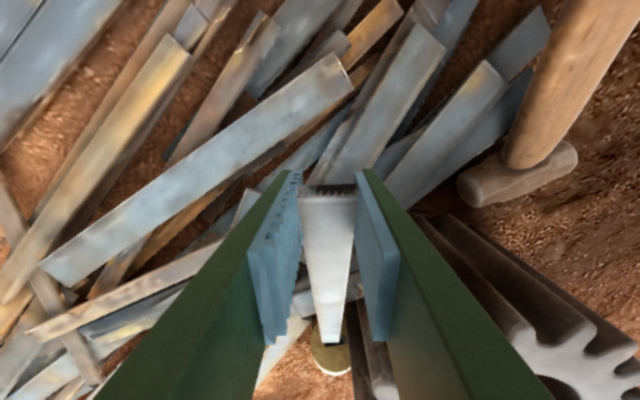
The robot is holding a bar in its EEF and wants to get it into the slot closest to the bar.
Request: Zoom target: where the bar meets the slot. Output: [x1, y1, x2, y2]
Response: [280, 280, 380, 380]
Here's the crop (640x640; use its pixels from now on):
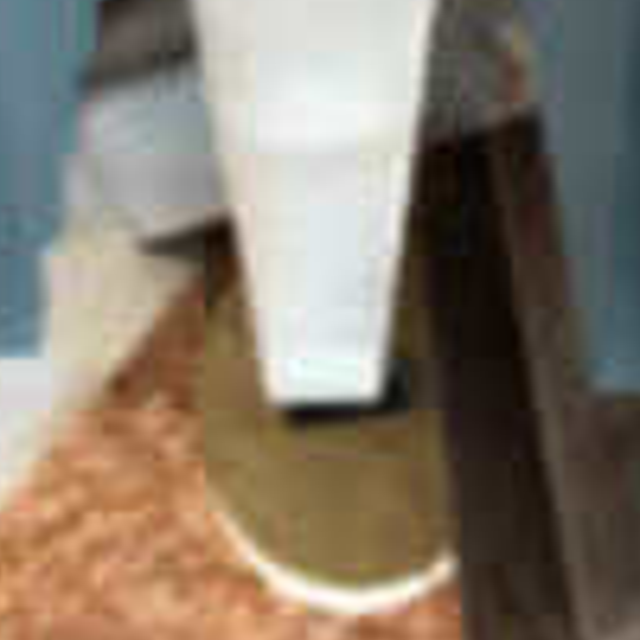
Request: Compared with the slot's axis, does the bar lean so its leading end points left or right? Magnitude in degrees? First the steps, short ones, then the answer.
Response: Leading end at [322, 383]
50 mm back along its center line: [320, 319]
If it were straight, that would be at [327, 311]
The difference has a component of 6.7 px left
At about 6.73 px/mm, that's 6.7 / 6.73 = 1.0 mm
Its back end leans asin(1.0 / 50) = 1° that way, so its leading end points right
Final answer: right, 1 deg
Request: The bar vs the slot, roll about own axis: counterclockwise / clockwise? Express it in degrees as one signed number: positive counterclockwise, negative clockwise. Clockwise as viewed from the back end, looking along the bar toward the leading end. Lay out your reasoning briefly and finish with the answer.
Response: Across its leading end, its midline runs from [266, 385] to [379, 382]
Matched to the slot, that would run from [266, 392] to [378, 374]
So it's rolled about 7° clockwise
Final answer: -7
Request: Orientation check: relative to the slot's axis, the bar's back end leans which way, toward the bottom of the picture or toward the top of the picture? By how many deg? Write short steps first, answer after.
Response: Leading end at [322, 383]
50 mm back along its center line: [320, 319]
If it were straight, that would be at [327, 311]
The difference has a component of 8.5 px toward the bottom of the picture
At about 7.63 px/mm, that's 8.5 / 7.63 = 1.1 mm
Its back end leans asin(1.1 / 50) = 1° that way, so its leading end points toward the top of the picture
Final answer: down, 1 deg
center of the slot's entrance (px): [351, 391]
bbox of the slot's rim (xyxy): [285, 356, 418, 428]
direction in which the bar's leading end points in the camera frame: [0.04, 0.67, 0.74]
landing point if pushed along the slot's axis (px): [322, 394]
